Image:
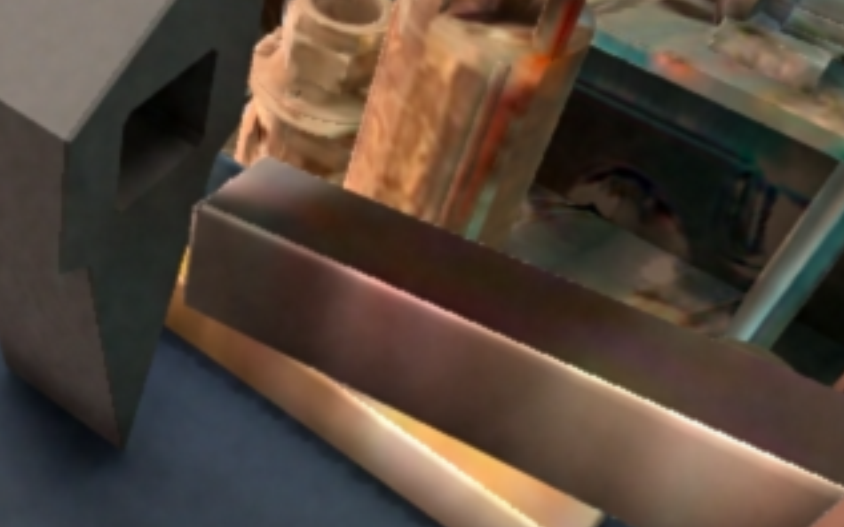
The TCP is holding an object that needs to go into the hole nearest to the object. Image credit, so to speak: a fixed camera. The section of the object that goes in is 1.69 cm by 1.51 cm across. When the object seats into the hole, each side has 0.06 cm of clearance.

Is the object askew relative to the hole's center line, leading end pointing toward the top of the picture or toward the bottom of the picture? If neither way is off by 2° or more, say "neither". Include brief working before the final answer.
Leading end at (219, 227)
50 mm back along its center line: (619, 409)
If it were straight, that would be at (593, 459)
The difference has a component of 55.6 px toward the top of the picture
At about 9.5 px/mm, that's 55.6 / 9.5 = 5.9 mm
Its rear end leans asin(5.9 / 50) = 7° that way, so its leading end points toward the bottom of the picture
Answer: Down
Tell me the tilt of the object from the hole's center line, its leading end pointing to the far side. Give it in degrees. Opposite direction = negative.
5
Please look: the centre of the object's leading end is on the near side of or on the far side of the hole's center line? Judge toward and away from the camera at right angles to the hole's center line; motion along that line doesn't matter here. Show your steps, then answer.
Leading end at (219, 227), hole at (166, 131)
Gap along the axis ≈ 9.8 mm
Pushed straight in, it lands at (155, 188)
Its miss has a component of 20.3 px to the far side
Scale that way ≈ 3.22 px/mm
Offset = 20.3 / 3.22 = 6.3 mm
Answer: Far side
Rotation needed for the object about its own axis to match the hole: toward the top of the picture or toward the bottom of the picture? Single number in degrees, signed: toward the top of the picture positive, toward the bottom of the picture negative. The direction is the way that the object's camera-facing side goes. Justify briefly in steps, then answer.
Across its leading end, its midline runs from (211, 277) to (226, 173)
Matched to the hole, that would run from (218, 271) to (220, 179)
So it's rolled about 11° toward the top of the picture
Answer: -11
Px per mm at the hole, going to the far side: 3.4
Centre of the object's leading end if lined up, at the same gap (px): (232, 170)
